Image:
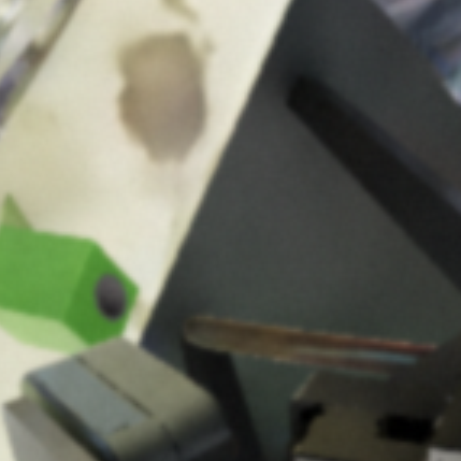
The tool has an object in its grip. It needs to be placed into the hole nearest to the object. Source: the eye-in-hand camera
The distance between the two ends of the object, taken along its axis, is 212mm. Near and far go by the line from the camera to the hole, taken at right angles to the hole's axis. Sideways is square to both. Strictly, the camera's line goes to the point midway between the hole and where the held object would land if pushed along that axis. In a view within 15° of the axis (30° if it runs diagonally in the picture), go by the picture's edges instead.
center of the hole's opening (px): (111, 297)
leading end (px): (190, 329)
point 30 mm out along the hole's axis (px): (201, 313)
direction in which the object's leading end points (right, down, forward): [-0.91, 0.00, 0.42]
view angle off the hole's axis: 57 degrees
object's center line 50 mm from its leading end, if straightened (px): (365, 355)
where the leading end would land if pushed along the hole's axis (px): (104, 314)
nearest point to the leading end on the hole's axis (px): (196, 312)
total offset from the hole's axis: 5.5 mm
